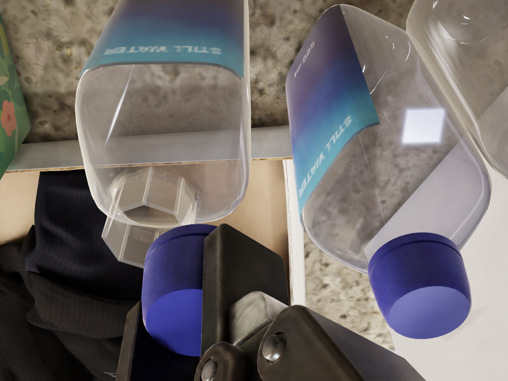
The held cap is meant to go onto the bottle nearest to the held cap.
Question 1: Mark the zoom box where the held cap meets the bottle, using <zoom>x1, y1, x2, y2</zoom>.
<zoom>80, 91, 370, 381</zoom>
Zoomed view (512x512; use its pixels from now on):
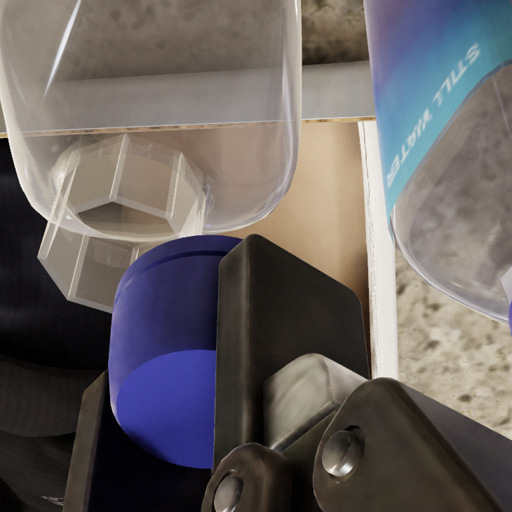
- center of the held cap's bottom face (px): [215, 307]
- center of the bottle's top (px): [118, 258]
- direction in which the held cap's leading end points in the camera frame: [0.00, -0.59, 0.81]
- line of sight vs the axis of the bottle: 41°
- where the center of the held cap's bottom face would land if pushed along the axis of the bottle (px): [218, 273]
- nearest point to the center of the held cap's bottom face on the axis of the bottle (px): [111, 292]
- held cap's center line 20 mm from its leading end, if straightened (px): [207, 403]

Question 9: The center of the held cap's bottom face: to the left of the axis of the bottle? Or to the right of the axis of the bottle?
right

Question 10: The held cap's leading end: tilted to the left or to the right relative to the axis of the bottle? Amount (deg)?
right, 1°

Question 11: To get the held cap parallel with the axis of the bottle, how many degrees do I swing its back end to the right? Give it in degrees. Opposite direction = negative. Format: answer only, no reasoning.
1
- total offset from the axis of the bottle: 16.4 mm
